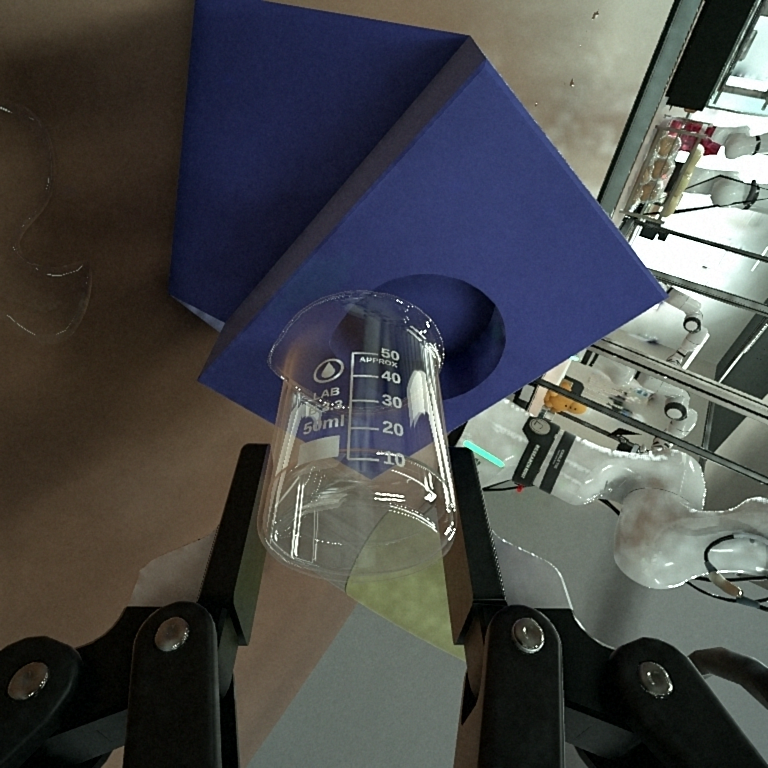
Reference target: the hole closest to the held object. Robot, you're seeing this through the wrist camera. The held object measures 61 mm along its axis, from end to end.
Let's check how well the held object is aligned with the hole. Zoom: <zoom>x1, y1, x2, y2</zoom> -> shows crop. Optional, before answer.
<zoom>90, 140, 550, 600</zoom>
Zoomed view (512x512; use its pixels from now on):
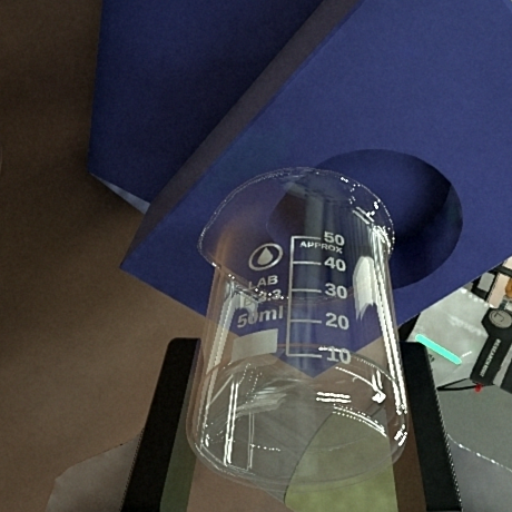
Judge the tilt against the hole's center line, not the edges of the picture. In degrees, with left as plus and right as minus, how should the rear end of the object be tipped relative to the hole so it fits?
+3°
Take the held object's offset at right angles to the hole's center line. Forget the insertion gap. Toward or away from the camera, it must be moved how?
Toward the camera
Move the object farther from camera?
No
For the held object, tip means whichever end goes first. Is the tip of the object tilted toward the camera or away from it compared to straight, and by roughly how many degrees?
Toward the camera, 2°
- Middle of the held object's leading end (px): (296, 240)
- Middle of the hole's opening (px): (363, 228)
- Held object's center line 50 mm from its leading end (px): (289, 405)
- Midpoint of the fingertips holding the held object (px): (298, 361)
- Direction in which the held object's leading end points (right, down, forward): [-0.02, -0.71, 0.70]
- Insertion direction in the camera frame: [0.04, -0.68, 0.73]
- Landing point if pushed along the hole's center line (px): (297, 231)
